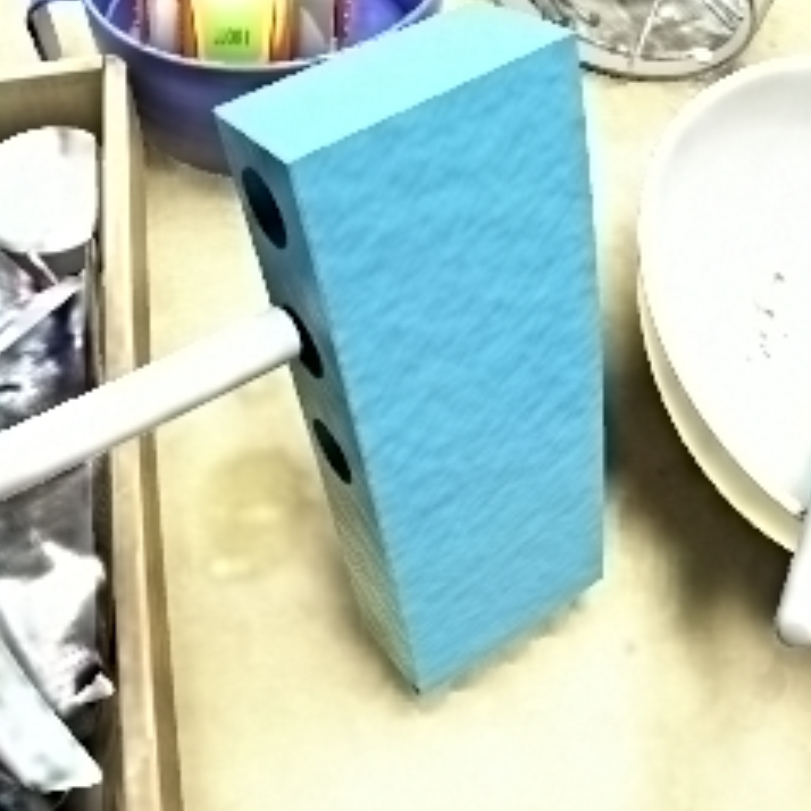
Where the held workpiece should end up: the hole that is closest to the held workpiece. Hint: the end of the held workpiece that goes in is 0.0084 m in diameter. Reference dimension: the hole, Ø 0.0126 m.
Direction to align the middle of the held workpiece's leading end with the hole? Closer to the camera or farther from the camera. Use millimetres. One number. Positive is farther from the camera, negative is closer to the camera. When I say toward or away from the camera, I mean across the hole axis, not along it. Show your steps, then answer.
Leading end at (287, 331), hole at (301, 341)
Gap along the axis ≈ 1.9 mm
Pushed straight in, it lands at (298, 325)
Its miss has a component of 4.5 px closer to the camera
Scale that way ≈ 1.69 px/mm
Offset = 4.5 / 1.69 = 2.7 mm
So: +2.7
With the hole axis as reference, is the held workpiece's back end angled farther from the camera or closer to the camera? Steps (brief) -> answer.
If it were straight, the held workpiece would be seen about 76° from end-on
It's seen about 69° from end-on
Its back end leans 76 - 69 = 7° closer to the camera, so its leading end points farther from the camera
So: closer
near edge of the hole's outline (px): (311, 337)
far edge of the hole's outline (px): (292, 345)
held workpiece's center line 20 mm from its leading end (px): (166, 389)
